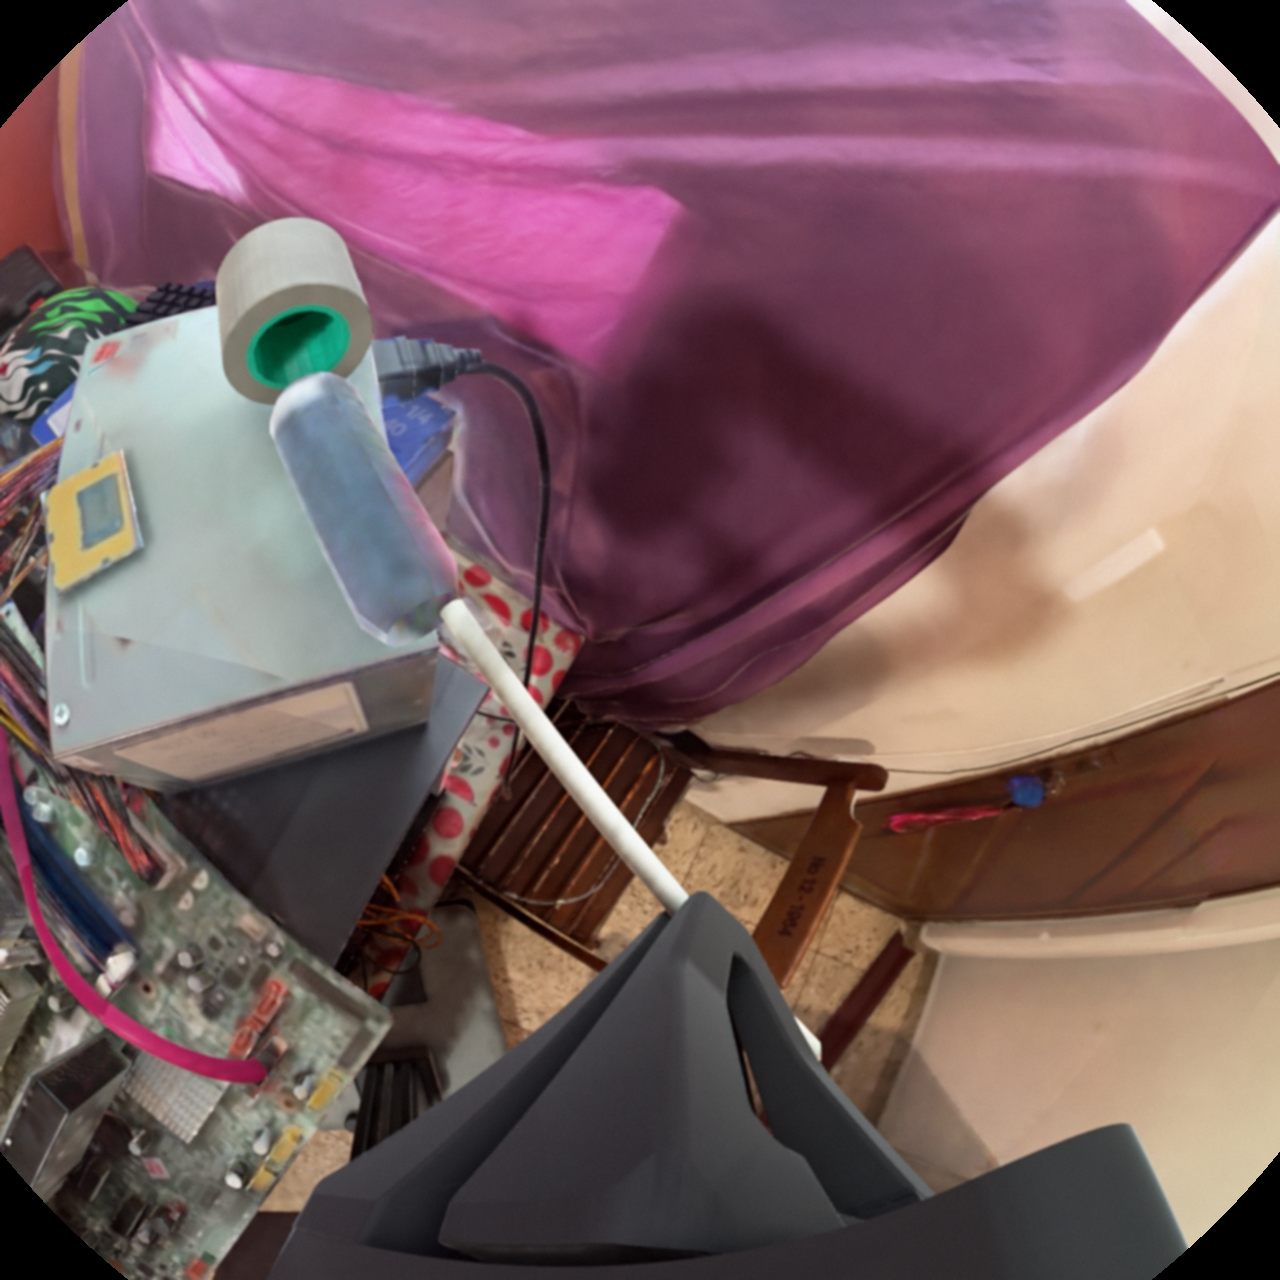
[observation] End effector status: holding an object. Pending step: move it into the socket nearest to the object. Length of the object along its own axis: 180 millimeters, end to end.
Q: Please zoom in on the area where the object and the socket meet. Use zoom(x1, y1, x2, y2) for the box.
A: zoom(70, 290, 530, 750)
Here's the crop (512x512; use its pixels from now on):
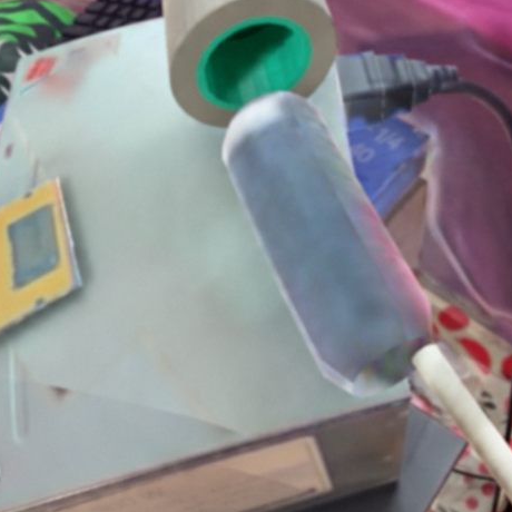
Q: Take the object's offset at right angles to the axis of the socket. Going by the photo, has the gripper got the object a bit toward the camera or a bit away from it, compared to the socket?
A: A bit away from the camera, 4.9 mm.
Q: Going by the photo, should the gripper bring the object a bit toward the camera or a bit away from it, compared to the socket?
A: A bit toward the camera, 4.9 mm.
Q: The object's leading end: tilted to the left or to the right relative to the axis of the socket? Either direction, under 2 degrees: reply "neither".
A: left
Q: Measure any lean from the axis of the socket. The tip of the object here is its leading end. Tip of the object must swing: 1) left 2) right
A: 2
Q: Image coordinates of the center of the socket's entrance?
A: (254, 65)
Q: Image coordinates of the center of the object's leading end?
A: (265, 123)
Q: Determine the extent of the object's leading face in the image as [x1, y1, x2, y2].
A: [224, 88, 305, 156]
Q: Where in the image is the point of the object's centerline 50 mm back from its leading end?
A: (362, 302)
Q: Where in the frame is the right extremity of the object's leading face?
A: (304, 105)
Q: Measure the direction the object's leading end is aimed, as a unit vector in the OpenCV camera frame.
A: [-0.59, -0.80, 0.11]
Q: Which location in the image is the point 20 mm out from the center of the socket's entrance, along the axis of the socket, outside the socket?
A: (270, 126)
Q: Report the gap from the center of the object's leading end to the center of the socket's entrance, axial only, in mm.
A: 13.9 mm
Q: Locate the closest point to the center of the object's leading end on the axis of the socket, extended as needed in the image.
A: (265, 106)
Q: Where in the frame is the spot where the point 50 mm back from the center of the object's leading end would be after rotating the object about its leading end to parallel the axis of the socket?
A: (328, 321)
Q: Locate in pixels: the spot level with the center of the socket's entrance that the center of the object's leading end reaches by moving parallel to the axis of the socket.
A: (254, 82)
